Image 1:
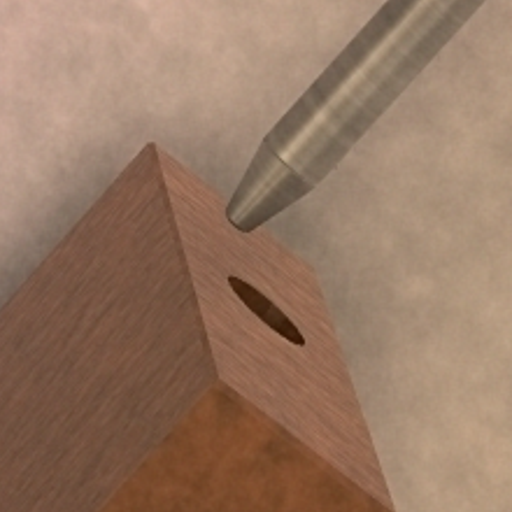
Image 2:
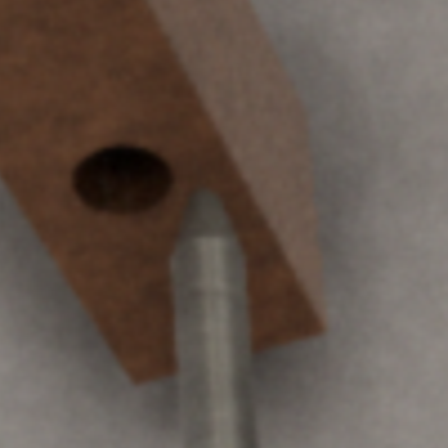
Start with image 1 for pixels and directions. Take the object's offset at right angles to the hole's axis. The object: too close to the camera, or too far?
Too close
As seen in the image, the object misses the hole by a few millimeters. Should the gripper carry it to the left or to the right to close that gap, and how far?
To the right, 6.7 mm
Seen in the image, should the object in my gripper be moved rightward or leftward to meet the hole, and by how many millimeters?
Rightward, 6.7 mm
